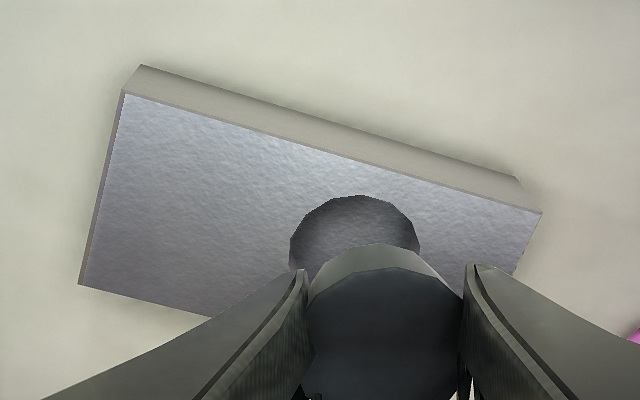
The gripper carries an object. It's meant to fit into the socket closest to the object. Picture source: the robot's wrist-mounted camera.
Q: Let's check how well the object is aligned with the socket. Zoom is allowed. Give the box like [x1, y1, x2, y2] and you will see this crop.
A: [110, 10, 500, 400]
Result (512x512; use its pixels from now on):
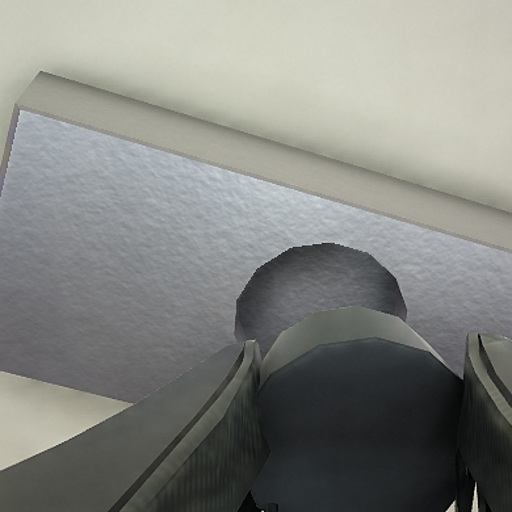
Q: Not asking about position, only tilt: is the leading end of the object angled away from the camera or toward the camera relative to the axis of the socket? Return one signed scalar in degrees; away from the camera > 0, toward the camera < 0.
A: +1.2
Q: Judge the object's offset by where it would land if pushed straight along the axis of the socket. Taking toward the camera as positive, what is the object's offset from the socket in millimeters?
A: 4.5 mm
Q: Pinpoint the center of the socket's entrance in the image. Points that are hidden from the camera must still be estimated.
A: [320, 322]
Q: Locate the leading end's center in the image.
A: [345, 383]
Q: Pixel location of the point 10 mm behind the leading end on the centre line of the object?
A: [357, 437]
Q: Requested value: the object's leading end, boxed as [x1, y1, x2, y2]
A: [256, 300, 435, 459]
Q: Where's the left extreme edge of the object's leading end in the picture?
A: [255, 400]
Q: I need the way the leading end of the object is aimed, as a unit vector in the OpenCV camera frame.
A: [-0.04, -0.38, 0.92]
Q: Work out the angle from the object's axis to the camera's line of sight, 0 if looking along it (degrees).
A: 31.0 deg
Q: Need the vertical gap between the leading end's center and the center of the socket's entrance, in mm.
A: 22.2 mm
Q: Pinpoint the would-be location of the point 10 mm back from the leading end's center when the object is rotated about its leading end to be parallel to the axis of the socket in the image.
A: [357, 439]
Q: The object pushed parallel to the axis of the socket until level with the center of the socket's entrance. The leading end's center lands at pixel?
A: [326, 288]
